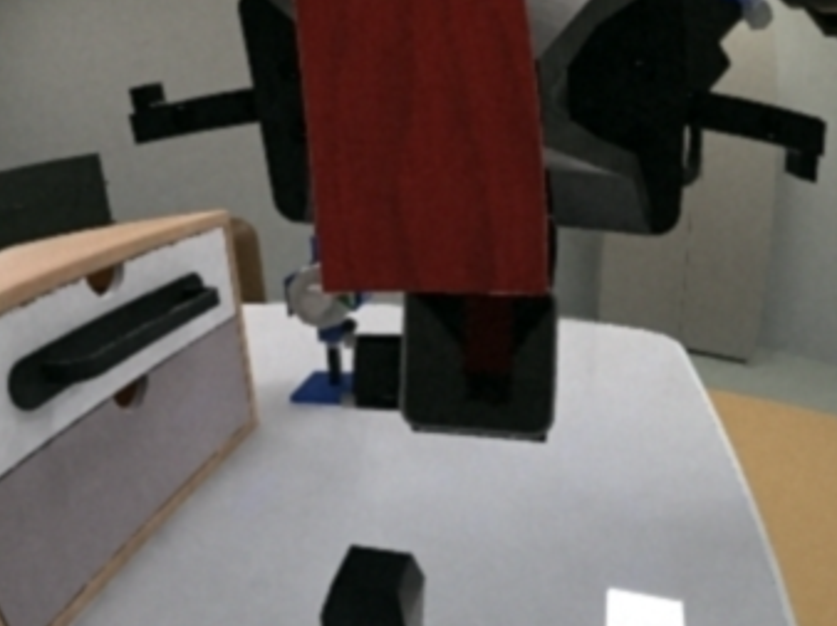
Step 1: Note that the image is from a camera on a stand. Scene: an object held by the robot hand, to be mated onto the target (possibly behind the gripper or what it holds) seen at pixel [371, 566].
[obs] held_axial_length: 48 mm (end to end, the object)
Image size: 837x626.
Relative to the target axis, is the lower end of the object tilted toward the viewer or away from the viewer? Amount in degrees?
toward, 10°
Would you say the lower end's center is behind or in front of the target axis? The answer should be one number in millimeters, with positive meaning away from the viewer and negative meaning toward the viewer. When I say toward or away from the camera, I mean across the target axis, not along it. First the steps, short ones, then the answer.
Lower end at (451, 282), target at (371, 566)
Gap along the axis ≈ 35.8 mm
Pushed straight on, it lands at (447, 541)
Its miss has a component of 26.7 px away from the viewer
Scale that way ≈ 4.44 px/mm
Offset = 26.7 / 4.44 = 6.0 mm
Answer: 6.0
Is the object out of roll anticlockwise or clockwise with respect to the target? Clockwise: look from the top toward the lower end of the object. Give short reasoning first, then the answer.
Across its lower end, its midline runs from (369, 282) to (536, 284)
Matched to the target, that would run from (372, 282) to (536, 285)
So it's rolled about 8° anticlockwise
Answer: anticlockwise
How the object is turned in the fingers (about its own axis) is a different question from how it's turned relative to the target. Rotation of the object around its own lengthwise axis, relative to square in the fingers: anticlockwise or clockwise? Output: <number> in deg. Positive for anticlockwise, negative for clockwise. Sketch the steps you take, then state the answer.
Across its lower end, its midline runs from (369, 282) to (536, 284)
Square in the fingers, that would run from (369, 282) to (536, 284)
So it's rolled about 0°
Answer: 0
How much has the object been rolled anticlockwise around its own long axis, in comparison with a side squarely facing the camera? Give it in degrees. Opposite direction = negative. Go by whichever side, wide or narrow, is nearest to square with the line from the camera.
-5
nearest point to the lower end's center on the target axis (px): (357, 295)
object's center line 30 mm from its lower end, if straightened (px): (434, 19)
